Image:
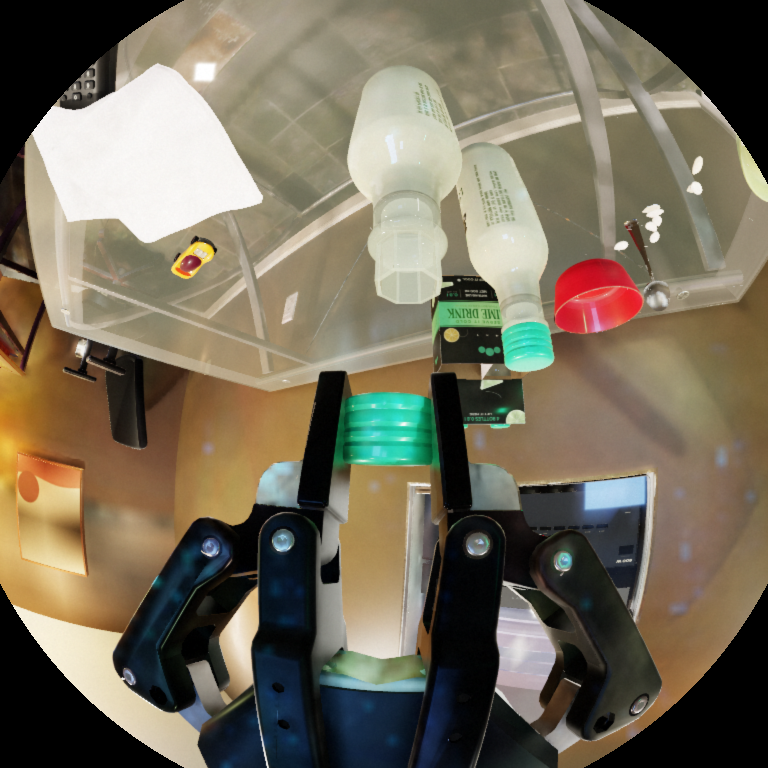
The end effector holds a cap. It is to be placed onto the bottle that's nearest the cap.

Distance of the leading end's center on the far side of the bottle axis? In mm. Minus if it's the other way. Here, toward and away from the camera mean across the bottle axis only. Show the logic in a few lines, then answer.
Leading end at (389, 401), bottle at (408, 287)
Gap along the axis ≈ 31.7 mm
Pushed straight on, it lands at (391, 303)
Its miss has a component of 16.2 px further from the camera
Scale that way ≈ 1.74 px/mm
Offset = 16.2 / 1.74 = 9.3 mm
=> 9.3

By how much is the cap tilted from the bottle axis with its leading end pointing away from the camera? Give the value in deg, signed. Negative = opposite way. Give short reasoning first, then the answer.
If it were straight, the cap would be seen about 78° from end-on
It's seen about 78° from end-on
Its tail end leans 78 - 78 = 0°
=> 0
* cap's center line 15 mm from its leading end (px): (388, 455)
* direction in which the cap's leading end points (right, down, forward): [0.02, -0.96, 0.26]
